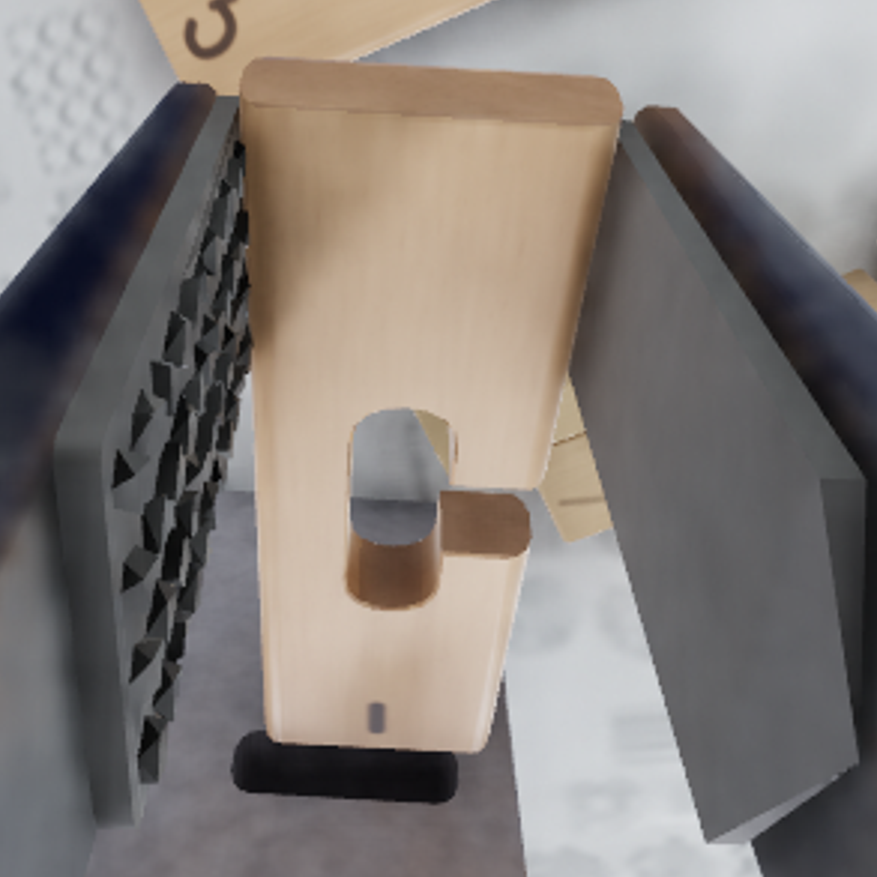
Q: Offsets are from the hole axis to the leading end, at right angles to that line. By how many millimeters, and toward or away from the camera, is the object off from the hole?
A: 2.1 mm toward the camera.

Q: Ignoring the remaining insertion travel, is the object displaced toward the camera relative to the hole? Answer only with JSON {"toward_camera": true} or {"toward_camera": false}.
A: {"toward_camera": true}

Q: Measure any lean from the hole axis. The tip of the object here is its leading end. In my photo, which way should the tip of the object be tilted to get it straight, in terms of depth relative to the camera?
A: Toward the camera

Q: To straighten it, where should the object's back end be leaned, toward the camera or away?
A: It should be leaned away from the camera.

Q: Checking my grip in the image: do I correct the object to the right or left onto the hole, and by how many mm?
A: Left, 3.9 mm

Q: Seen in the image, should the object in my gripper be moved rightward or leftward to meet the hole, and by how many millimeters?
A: Leftward, 3.9 mm

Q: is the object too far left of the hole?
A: no
